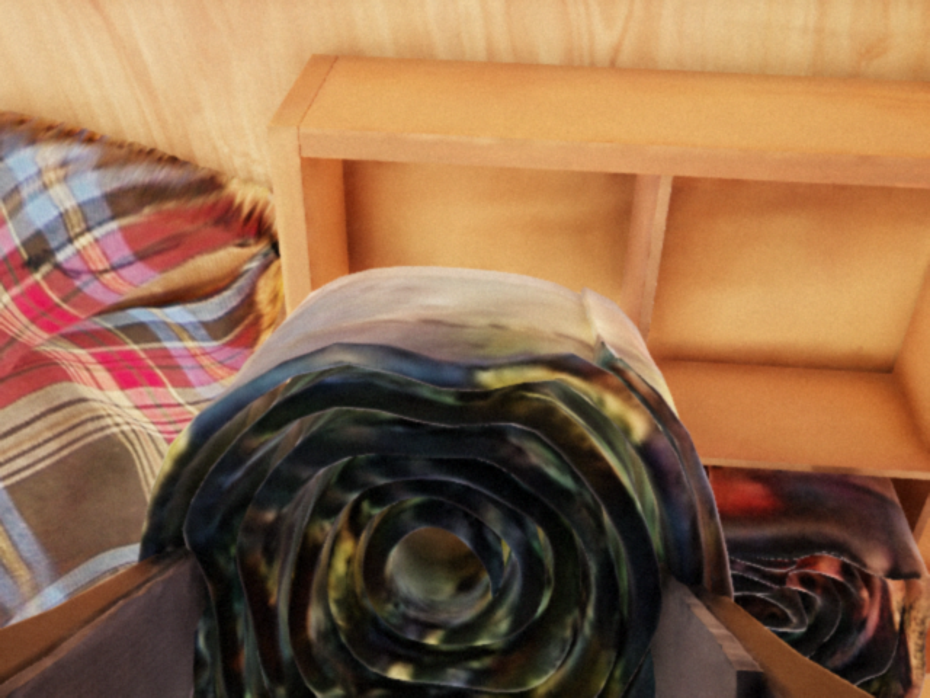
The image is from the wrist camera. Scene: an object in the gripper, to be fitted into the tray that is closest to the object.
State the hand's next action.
Tilt the object's rear end 19 deg to the far side, pivoting on its leading end. Then slide it straight in.
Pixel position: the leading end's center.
(458, 458)
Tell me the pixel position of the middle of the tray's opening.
(474, 317)
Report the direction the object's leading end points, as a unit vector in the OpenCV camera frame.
[0.05, -0.28, 0.96]
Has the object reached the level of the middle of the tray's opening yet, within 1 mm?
No
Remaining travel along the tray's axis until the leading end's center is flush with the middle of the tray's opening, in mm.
52.2 mm
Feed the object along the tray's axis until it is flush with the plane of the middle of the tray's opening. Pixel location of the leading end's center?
(476, 316)
